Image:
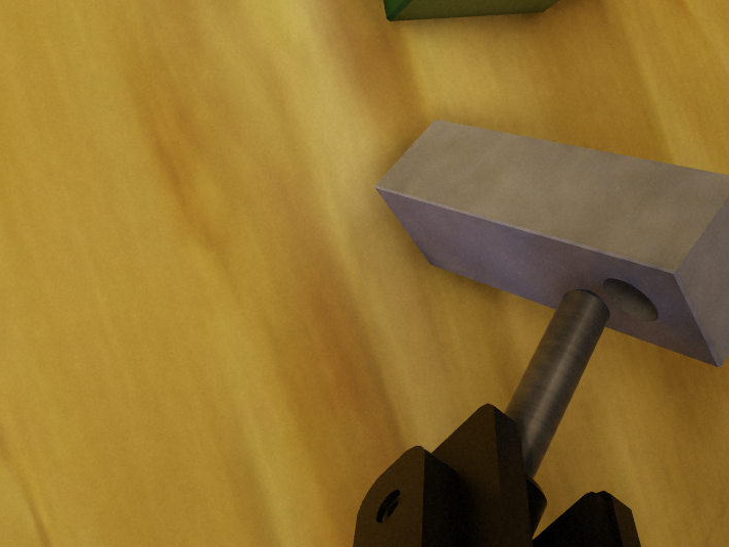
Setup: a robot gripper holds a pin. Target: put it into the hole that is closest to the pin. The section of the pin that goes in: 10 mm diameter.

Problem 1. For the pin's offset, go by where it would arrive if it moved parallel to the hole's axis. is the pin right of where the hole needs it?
no
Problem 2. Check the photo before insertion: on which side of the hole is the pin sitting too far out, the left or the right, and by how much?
The left, 6.5 mm
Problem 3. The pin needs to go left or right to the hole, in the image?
Right
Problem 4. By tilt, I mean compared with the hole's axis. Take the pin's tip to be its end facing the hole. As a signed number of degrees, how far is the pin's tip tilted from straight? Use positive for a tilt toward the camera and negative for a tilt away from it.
-8.2°
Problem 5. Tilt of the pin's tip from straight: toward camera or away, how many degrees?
Away, 8.2°
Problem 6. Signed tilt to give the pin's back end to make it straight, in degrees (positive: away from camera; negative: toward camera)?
+8.2°
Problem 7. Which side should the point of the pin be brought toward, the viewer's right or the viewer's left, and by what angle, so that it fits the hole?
The viewer's right, 9.2°
